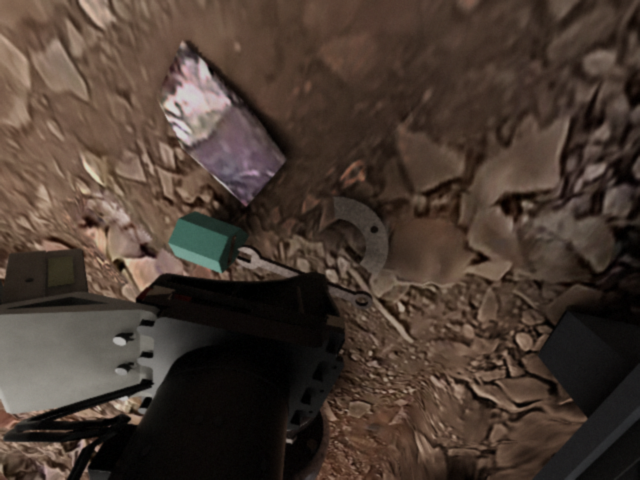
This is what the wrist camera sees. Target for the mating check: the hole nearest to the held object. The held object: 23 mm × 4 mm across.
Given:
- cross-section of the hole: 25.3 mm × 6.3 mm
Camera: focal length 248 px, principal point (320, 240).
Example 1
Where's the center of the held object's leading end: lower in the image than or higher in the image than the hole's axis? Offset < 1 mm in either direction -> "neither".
neither
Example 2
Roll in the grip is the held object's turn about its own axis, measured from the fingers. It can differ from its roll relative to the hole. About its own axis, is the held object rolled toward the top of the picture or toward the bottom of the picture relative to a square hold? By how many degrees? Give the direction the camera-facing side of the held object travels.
down, 10°
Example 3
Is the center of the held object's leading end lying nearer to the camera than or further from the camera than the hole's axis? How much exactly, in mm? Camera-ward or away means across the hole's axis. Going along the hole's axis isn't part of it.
Unclear from this view: probably between 11.0 mm nearer and 0.0 mm. A closer look or another angle would help.
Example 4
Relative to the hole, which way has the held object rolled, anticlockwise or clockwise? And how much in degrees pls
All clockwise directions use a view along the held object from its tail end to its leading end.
anticlockwise, 11°
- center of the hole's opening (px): (231, 250)
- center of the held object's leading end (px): (237, 252)
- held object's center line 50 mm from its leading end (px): (291, 273)
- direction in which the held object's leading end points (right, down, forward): [-0.94, -0.35, 0.02]
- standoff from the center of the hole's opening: 6.4 mm
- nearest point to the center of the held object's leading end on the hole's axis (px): (238, 253)
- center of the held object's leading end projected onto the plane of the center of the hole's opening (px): (231, 250)
